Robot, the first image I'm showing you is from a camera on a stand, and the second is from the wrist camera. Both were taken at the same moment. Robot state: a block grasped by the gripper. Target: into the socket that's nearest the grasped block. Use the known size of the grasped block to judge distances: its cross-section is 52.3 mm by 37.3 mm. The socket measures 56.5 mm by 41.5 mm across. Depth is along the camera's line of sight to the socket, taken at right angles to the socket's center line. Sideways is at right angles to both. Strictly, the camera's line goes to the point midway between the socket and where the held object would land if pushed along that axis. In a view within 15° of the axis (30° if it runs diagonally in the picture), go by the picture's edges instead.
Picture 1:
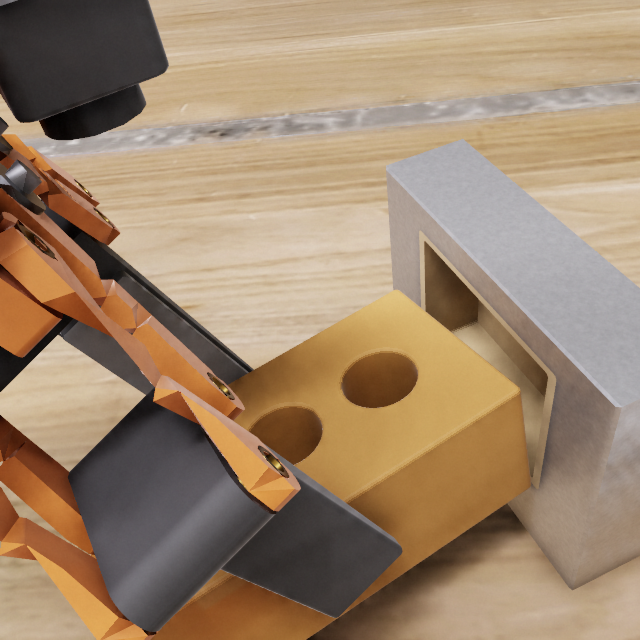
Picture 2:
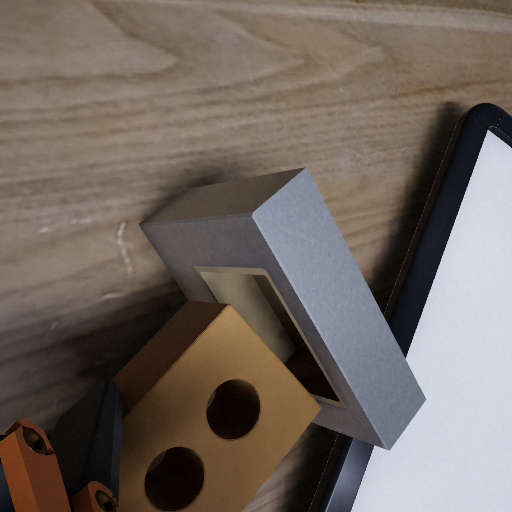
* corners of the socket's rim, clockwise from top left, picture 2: [199, 271], [265, 275], [340, 402], [269, 380]
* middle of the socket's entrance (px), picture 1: [477, 356]
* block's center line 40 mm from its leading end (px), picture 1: [337, 460]
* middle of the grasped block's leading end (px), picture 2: [253, 350]
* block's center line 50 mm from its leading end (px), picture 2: [157, 460]
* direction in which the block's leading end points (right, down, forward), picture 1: [0.85, -0.48, 0.23]
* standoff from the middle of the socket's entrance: 0.61 cm
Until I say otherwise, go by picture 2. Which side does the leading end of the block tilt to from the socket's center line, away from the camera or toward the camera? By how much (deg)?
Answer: toward, 7°
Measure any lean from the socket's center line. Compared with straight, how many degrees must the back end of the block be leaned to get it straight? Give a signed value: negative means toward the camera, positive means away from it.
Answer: -7°
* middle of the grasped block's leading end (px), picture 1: [462, 382]
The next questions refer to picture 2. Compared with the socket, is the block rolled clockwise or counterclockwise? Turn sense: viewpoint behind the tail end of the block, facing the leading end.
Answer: counterclockwise
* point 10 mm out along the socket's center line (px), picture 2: [249, 353]
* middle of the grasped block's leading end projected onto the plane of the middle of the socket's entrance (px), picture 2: [264, 339]
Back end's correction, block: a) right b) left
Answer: b
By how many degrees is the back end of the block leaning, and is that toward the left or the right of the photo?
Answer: 3°, toward the right.
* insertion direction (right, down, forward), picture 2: [0.65, -0.59, 0.47]
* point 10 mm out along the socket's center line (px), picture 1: [444, 370]
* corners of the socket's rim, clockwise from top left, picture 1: [424, 239], [548, 375], [532, 479], [426, 343]
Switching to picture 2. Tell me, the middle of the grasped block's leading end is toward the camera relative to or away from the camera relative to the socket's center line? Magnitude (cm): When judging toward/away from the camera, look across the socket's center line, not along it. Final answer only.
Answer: away, 0.53 cm
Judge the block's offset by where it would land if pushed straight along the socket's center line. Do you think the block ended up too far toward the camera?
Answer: No
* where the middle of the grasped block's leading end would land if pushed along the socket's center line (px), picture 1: [482, 374]
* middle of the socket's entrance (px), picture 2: [267, 334]
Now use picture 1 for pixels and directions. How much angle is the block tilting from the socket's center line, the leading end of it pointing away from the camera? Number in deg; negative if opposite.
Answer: 0
